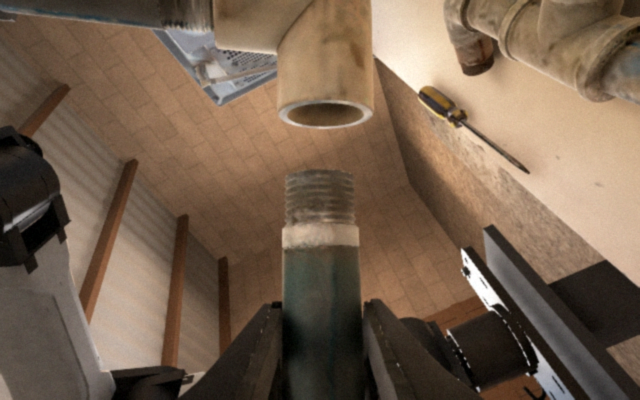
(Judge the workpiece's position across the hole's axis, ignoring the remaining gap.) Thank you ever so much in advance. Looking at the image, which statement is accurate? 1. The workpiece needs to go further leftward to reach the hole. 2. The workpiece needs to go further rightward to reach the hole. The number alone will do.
2

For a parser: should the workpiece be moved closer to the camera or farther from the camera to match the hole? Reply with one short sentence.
It should be moved closer to the camera.

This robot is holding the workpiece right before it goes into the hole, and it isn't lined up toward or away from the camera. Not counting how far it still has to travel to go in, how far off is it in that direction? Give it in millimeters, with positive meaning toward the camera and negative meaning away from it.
-1.6 mm

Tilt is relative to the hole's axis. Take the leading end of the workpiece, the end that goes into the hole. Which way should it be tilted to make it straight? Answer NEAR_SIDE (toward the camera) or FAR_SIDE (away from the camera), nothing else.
NEAR_SIDE
